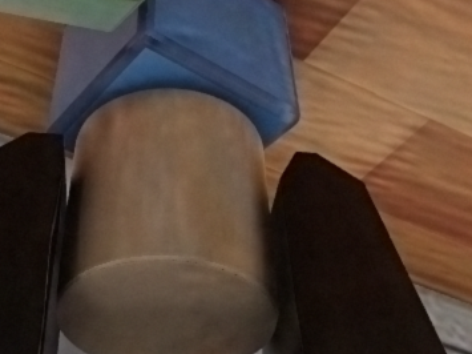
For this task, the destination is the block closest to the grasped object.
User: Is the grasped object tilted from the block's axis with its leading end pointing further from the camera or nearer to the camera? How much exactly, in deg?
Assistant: 0°

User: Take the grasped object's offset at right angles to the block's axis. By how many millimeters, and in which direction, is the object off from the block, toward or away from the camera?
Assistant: 2.4 mm away from the camera

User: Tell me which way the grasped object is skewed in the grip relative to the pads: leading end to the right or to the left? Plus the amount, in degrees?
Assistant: 0°

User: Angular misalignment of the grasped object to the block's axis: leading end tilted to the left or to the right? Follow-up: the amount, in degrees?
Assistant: 0°

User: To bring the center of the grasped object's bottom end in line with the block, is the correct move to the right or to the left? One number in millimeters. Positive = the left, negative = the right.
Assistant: -0.1

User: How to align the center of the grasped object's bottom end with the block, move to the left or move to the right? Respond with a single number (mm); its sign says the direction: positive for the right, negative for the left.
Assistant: 0.1
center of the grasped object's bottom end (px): (168, 152)
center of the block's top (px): (170, 132)
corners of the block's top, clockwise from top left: (140, 34), (304, 120), (193, 212), (42, 144)
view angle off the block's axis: 48°
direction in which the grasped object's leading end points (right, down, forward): [0.05, -0.66, 0.75]
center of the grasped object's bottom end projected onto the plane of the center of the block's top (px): (169, 142)
